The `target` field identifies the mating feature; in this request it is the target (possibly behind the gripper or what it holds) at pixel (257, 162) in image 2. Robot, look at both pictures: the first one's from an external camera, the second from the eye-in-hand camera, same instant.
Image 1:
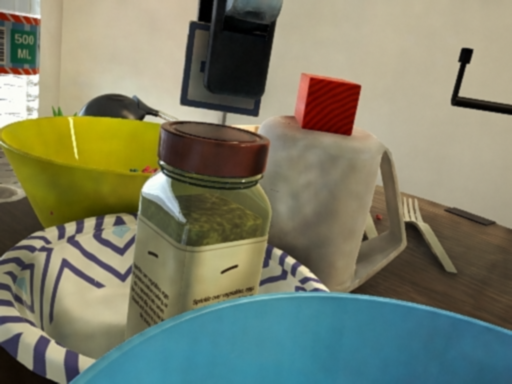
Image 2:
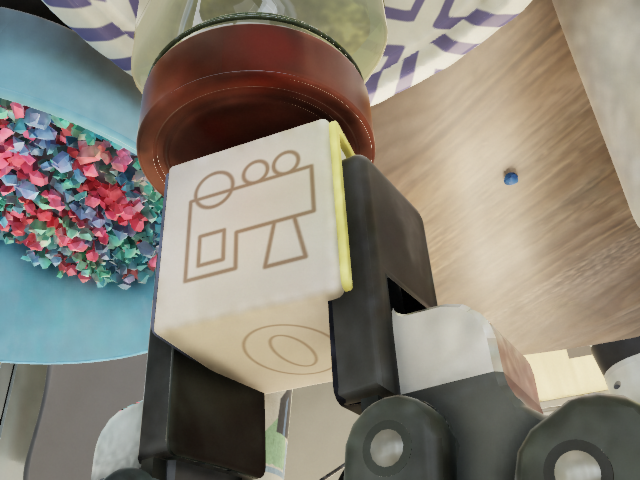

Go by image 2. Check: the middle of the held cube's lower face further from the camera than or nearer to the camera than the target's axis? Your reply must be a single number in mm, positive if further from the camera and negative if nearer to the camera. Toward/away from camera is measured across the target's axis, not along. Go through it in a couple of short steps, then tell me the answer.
Image 2: leading end at (285, 192), target at (257, 162)
Image 1: leading end at (218, 107), target at (216, 131)
Let g be the gap along the axis, d the offset away from image 2's camera, and s the offset to the right in image 2
s ≈ 5.0 mm
In image 2 it looks 5.1 mm out along the axis: 0.76 g + 0.65 d - 0.02 s = 5.1
In image 1 it looks -0.2 mm across the axis (right is positive): 0.92 d + 0.4 s = -0.2
Solving: g = 8.9 mm, d = -2.4 mm
Answer: -2.4
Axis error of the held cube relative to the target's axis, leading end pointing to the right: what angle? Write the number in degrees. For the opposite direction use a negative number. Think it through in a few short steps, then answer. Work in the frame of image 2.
Leading end at (285, 192)
20 mm back along its center line: (288, 293)
If it were straight, that would be at (286, 293)
The difference has a component of 1.6 px to the right
At about 6.34 px/mm, that's 1.6 / 6.34 = 0.3 mm
Its tail end leans asin(0.3 / 20) = 1° that way, so its leading end points to the left
Answer: -1
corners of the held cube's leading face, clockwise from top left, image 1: (183, 97), (252, 108), (259, 117), (178, 105)
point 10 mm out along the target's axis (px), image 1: (219, 106)
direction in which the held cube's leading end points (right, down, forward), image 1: [-0.16, 0.95, 0.27]
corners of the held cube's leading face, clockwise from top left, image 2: (165, 166), (333, 112), (390, 216), (249, 253)
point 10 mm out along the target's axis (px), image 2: (256, 206)
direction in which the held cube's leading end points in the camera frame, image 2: [-0.05, -0.84, 0.55]
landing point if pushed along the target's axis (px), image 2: (285, 154)
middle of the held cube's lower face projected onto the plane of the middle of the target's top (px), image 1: (215, 129)
